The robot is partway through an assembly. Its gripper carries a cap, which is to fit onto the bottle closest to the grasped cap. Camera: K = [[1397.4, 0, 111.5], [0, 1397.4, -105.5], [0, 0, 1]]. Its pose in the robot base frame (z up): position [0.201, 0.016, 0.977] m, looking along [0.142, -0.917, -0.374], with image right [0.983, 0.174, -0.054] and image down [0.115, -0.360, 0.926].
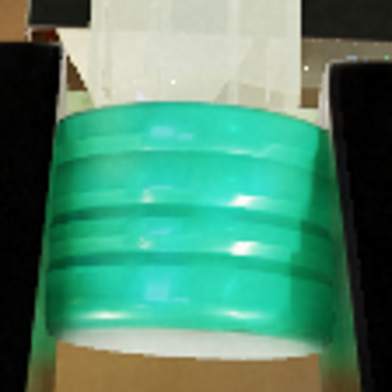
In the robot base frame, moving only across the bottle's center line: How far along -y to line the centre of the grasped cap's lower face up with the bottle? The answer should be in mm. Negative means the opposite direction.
3.0
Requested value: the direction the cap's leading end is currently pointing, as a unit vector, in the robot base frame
[0.01, -0.02, -1.00]
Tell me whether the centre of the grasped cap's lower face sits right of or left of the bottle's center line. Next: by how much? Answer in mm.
0.0 mm
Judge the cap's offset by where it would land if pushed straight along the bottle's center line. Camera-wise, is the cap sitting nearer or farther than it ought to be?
nearer
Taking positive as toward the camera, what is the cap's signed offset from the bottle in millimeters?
+3.1 mm
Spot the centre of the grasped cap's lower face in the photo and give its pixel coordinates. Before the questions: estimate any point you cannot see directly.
(192, 135)
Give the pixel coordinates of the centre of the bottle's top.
(194, 101)
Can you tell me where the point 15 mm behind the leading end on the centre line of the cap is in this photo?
(186, 312)
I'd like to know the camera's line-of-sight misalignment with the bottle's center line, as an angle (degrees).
76 degrees
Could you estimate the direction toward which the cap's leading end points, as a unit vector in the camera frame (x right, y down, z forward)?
[0.06, -0.92, 0.39]
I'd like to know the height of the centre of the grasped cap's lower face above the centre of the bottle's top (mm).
3.9 mm
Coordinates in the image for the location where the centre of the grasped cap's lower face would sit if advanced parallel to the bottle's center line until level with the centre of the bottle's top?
(194, 92)
